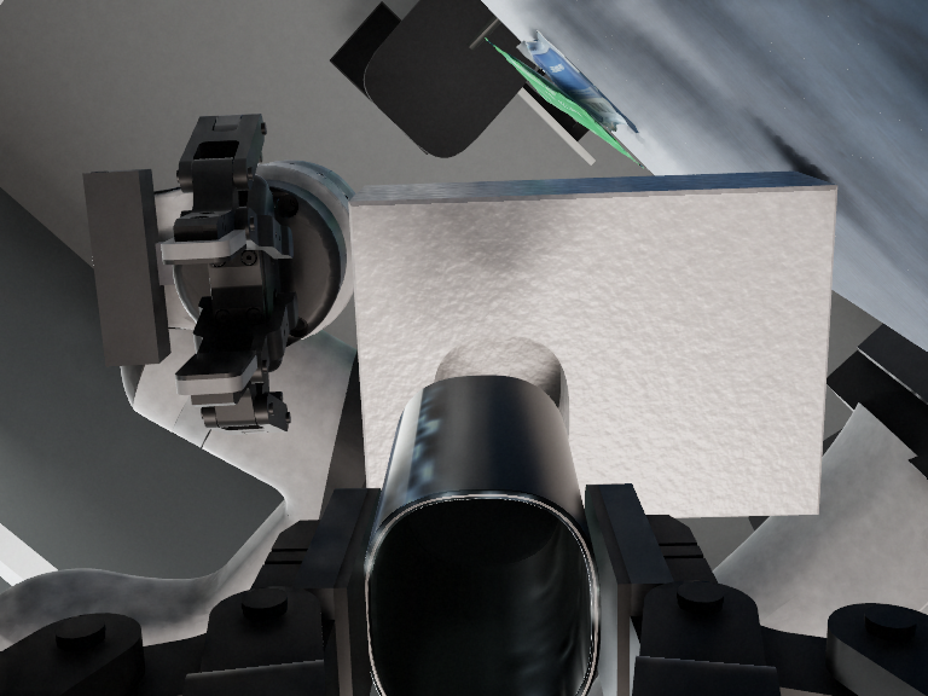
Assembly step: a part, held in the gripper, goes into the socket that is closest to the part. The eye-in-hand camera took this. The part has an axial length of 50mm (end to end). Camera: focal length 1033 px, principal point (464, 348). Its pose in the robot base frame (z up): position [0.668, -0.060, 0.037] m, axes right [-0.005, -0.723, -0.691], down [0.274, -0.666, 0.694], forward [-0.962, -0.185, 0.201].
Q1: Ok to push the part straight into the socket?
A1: No. Shift the part 4.1 mm right and 10.1 mm away from the camera. Then push it straight in.

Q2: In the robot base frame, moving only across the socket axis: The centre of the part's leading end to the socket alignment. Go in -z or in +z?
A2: +z

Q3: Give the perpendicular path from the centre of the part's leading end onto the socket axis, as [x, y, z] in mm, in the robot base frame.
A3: [0.2, -10.0, 4.2]

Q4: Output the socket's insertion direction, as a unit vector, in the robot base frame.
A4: [-1.00, -0.02, 0.00]

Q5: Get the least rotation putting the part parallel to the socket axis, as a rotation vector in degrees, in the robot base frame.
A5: [0, 1, 1]

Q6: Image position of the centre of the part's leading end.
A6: (482, 472)

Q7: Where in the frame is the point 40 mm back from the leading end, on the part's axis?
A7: (481, 585)

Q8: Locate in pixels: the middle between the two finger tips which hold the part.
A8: (484, 563)

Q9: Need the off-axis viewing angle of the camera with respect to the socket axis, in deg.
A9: 19 degrees

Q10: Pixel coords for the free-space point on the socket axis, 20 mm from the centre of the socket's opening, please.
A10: (502, 444)

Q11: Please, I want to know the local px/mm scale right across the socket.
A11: 4.2

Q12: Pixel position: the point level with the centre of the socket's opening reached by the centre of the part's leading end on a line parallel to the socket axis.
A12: (482, 374)
